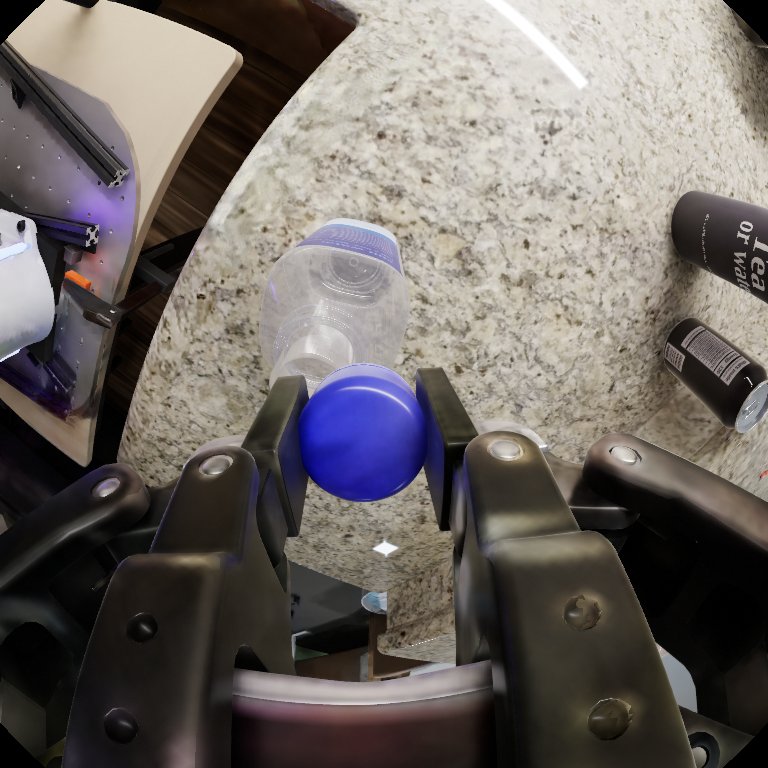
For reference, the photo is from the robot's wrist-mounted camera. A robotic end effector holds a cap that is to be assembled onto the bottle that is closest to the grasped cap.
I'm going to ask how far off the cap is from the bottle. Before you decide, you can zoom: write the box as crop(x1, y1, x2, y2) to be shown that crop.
crop(230, 290, 520, 580)
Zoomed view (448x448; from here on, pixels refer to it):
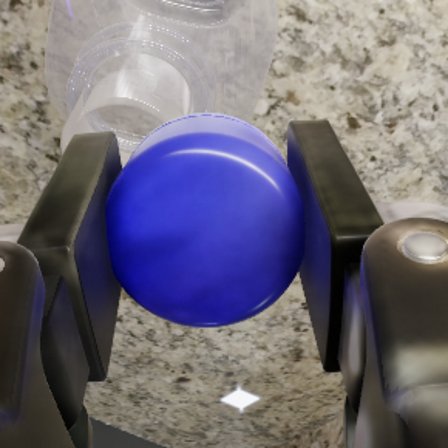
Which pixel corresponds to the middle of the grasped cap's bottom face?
(206, 197)
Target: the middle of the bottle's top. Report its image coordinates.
(122, 153)
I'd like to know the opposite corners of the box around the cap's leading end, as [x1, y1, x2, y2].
[122, 112, 292, 275]
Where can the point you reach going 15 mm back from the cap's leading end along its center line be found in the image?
(205, 223)
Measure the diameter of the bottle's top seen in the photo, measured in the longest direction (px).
128
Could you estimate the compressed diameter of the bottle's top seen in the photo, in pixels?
104
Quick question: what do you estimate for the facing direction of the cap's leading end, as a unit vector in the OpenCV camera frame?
[-0.04, -0.18, 0.98]
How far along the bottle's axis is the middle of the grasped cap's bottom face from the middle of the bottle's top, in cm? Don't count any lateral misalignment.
1.0 cm
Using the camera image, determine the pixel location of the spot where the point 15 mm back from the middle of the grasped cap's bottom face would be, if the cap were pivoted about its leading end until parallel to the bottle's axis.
(202, 255)
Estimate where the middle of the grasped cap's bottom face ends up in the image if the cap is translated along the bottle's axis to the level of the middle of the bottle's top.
(209, 164)
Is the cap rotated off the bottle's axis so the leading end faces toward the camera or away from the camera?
away
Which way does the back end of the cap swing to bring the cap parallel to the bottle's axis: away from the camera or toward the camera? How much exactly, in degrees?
22.4 deg away
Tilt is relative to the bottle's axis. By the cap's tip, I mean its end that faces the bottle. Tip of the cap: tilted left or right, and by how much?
Right by 2.8°
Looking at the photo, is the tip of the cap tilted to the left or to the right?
To the right.
